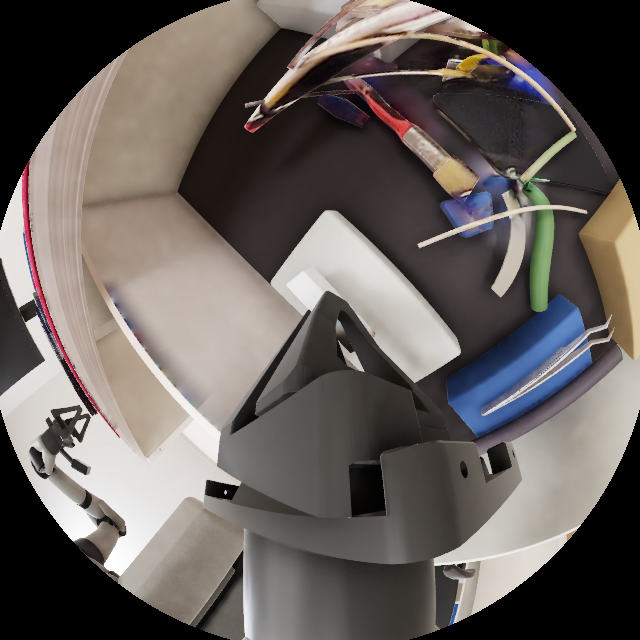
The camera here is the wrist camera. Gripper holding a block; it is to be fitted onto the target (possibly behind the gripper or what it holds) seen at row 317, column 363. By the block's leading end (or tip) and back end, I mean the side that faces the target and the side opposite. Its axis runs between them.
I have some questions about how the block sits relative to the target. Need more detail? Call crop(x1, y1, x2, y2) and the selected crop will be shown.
crop(220, 110, 560, 450)
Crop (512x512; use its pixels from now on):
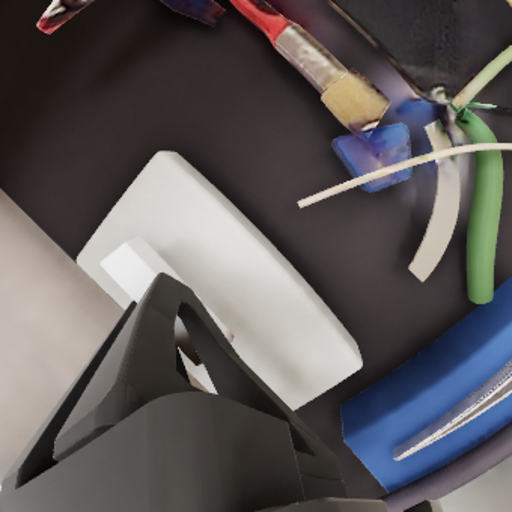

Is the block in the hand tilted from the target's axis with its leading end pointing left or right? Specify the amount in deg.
3.1° right

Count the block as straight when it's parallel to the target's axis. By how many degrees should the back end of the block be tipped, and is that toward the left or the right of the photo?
3.1°, toward the right.

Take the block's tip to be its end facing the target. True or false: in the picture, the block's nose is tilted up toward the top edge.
False

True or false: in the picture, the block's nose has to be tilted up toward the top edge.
True

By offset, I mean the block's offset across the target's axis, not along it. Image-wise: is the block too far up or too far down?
Too far up

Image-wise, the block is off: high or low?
High
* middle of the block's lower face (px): [174, 294]
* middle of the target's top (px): [216, 312]
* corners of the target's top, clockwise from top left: [158, 149], [364, 367], [252, 434], [73, 262]
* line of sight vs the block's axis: 27.6°
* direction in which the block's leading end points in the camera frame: [0.41, -0.36, 0.84]
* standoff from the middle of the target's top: 19.0 mm
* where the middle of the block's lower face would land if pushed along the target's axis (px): [187, 278]
